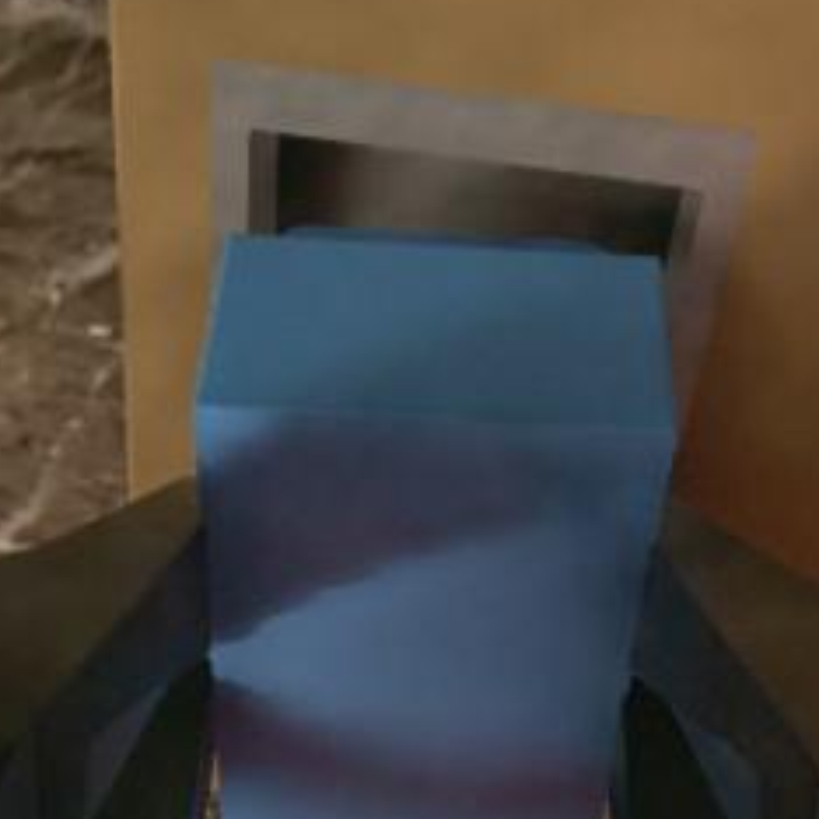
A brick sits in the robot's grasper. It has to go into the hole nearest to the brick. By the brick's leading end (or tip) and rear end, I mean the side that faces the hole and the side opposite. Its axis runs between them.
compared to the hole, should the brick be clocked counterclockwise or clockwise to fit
clockwise
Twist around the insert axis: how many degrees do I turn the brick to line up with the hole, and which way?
3°, clockwise
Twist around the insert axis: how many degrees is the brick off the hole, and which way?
3°, counterclockwise
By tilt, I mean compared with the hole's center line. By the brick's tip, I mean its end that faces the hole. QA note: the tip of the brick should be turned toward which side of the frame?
Right
